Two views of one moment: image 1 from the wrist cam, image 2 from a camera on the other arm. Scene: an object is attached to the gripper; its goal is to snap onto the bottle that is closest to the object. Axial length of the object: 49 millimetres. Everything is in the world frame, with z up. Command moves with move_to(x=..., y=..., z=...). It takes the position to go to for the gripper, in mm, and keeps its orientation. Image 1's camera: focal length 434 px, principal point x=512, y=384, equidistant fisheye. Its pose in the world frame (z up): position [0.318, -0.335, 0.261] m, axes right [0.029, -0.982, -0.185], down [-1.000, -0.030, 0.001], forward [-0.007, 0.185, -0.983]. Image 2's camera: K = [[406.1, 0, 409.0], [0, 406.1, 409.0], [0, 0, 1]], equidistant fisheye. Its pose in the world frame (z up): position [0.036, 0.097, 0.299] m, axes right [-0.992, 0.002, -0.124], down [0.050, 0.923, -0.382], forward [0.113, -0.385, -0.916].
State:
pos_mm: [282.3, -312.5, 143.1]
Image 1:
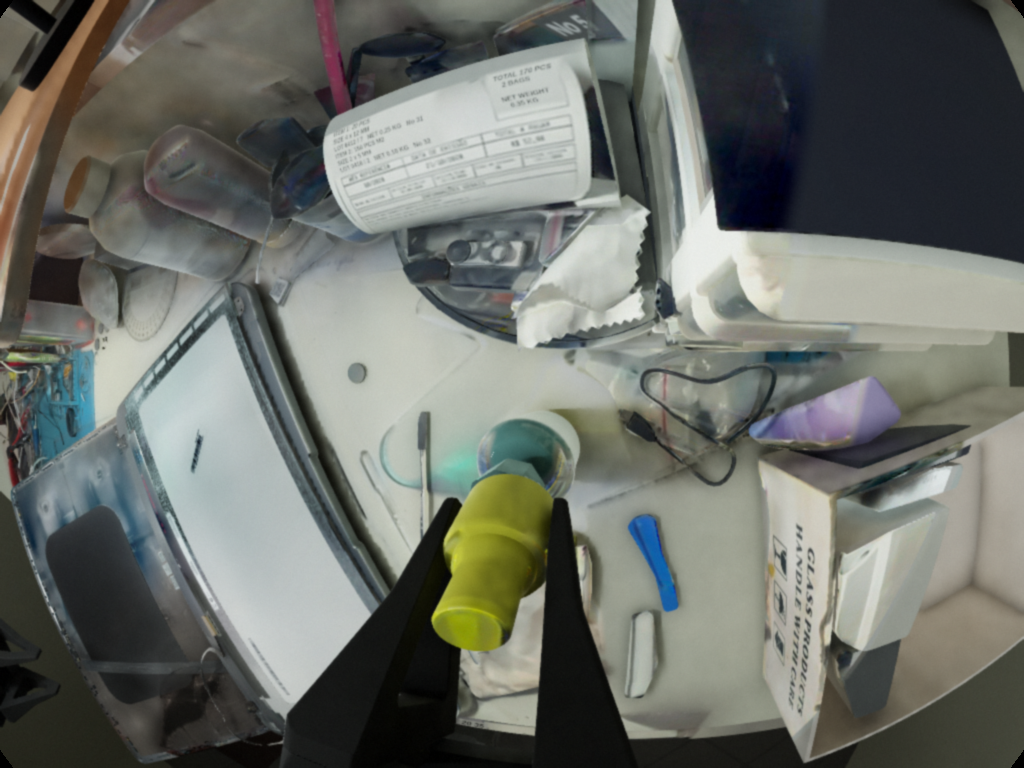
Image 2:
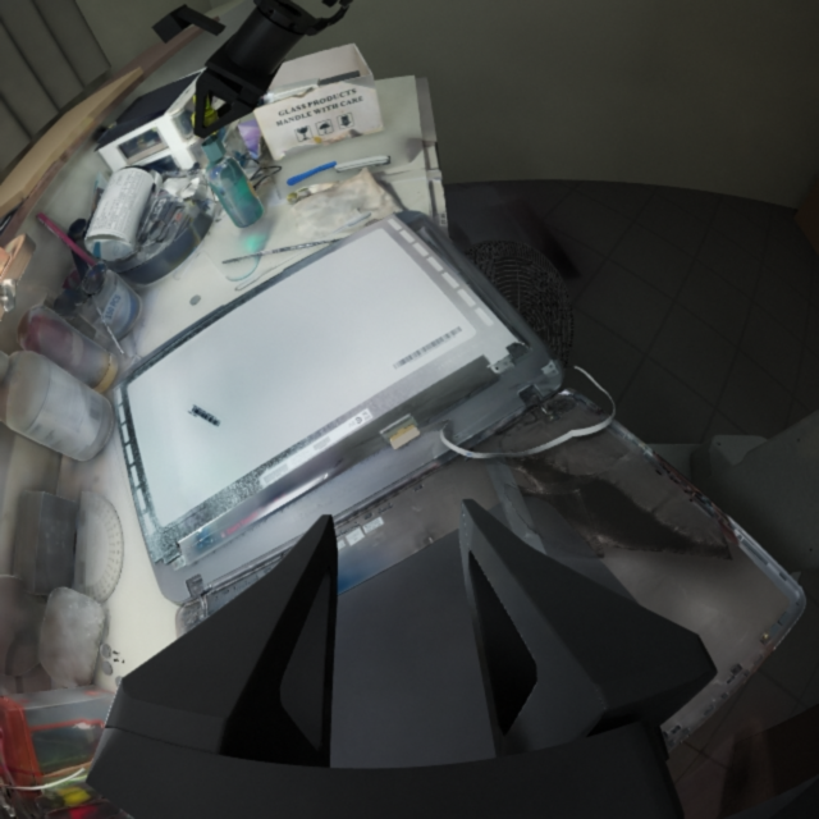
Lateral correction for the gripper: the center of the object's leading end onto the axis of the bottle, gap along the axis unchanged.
move_to(x=282.0, y=-306.9, z=143.1)
